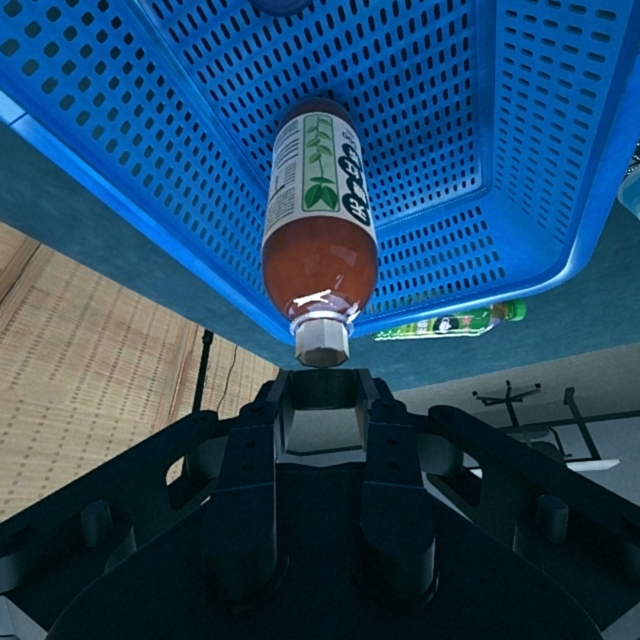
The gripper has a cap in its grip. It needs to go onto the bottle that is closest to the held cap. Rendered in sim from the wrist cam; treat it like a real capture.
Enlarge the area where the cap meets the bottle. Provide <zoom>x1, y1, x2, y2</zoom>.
<zoom>270, 320, 370, 420</zoom>
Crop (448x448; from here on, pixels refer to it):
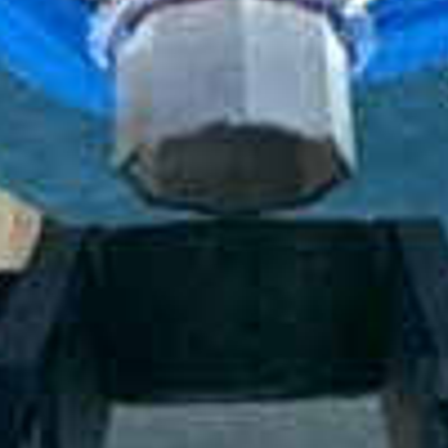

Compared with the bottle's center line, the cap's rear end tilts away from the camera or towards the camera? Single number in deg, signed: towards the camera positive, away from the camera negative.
-17

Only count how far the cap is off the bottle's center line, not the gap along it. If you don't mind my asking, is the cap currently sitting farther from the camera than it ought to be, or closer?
farther
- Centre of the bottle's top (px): (235,171)
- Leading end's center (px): (237,230)
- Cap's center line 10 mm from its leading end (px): (241,328)
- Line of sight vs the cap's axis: 85°
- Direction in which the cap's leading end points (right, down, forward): [-0.03, -0.97, 0.25]
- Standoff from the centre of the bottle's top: 5 mm
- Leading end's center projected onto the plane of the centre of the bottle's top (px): (236,184)
